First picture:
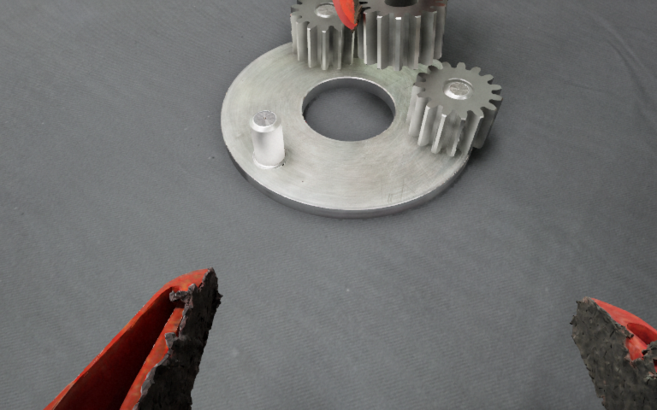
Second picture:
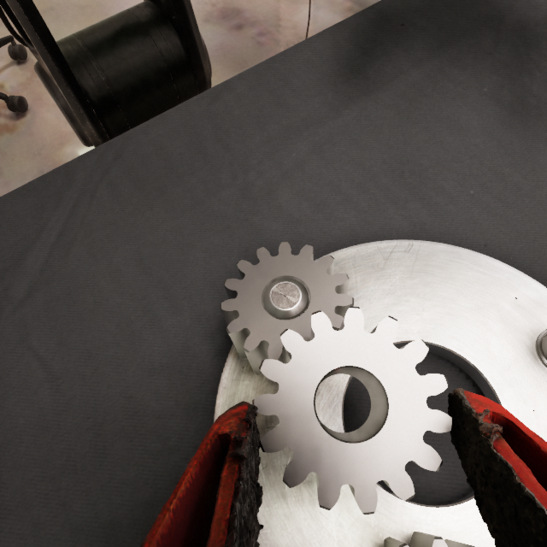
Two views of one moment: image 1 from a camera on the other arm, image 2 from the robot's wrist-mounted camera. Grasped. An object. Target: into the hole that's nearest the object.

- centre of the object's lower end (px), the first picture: [399, 52]
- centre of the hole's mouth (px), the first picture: [348, 107]
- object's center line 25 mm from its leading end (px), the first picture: [401, 1]
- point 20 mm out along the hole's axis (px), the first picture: [350, 76]
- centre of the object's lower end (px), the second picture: [342, 402]
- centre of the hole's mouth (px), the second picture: [422, 416]
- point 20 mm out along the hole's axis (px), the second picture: [438, 403]
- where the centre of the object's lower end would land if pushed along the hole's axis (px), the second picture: [337, 420]
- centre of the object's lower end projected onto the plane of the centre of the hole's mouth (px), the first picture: [393, 94]
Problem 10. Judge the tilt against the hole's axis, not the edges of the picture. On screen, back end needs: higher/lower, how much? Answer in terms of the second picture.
Higher, 12.3°
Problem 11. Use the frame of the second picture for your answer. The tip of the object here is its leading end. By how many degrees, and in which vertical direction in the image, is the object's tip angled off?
12.3° up
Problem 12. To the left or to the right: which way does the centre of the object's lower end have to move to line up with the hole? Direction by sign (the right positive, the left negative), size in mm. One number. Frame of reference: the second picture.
27.3
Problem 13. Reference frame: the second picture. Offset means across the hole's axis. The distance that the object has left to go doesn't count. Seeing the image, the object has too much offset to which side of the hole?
The left
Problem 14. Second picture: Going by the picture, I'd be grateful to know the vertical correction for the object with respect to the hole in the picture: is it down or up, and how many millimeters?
Up, 0.9 mm
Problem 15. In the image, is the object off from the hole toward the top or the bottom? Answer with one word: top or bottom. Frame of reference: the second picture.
bottom
